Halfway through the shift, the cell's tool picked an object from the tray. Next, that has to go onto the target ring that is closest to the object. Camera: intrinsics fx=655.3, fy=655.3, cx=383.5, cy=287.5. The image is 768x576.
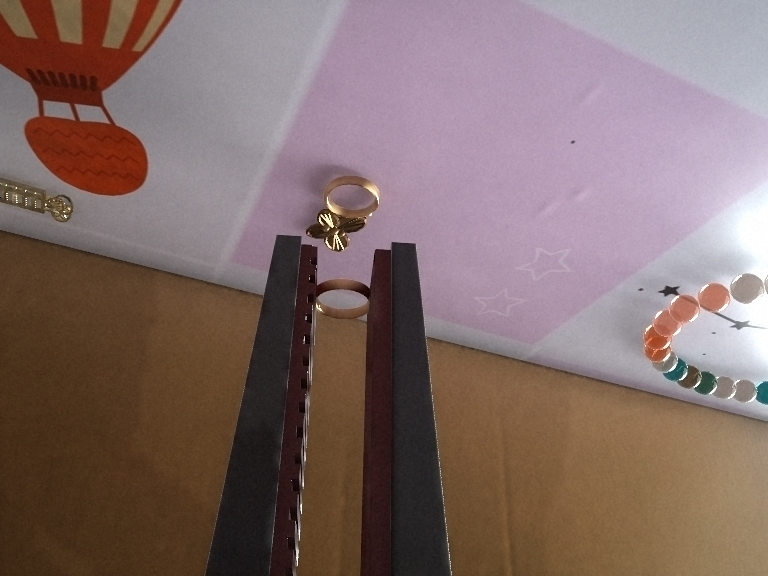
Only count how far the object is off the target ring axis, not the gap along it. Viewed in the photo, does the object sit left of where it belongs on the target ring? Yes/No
Yes

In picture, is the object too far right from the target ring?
No
